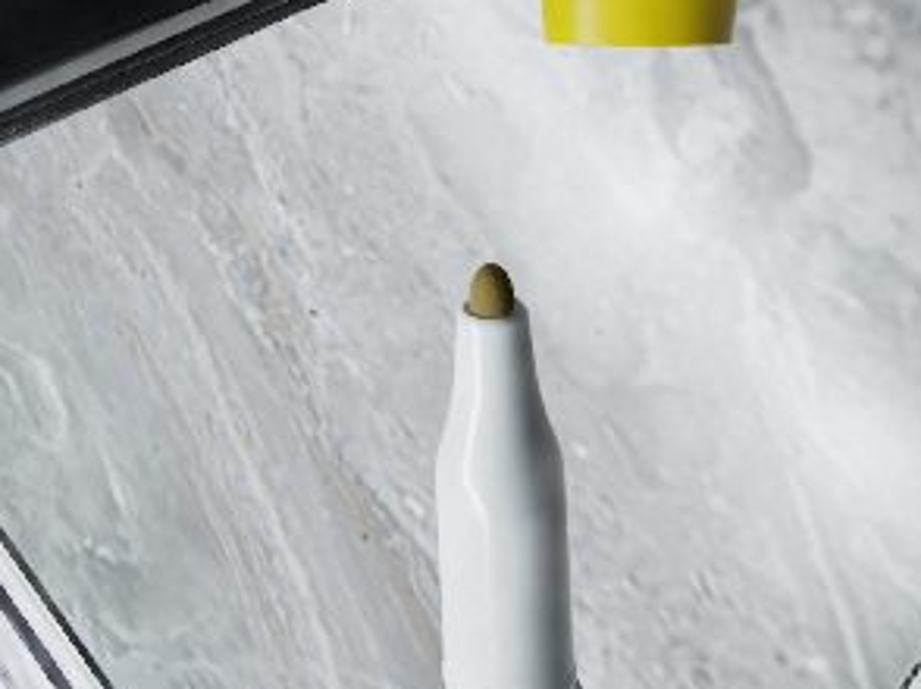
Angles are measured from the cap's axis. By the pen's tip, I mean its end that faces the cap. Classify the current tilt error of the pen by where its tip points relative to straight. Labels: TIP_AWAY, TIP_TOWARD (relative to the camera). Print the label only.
TIP_TOWARD
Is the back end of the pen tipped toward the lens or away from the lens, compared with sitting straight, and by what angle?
Away from the lens, 12°
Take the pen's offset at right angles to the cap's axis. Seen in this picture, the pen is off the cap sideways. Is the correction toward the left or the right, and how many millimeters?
Toward the right, 8.0 mm
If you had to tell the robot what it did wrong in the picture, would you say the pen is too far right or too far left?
I'd say it's too far left.
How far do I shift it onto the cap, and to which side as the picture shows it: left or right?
8.0 mm to the right
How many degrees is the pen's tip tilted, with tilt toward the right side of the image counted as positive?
-2°
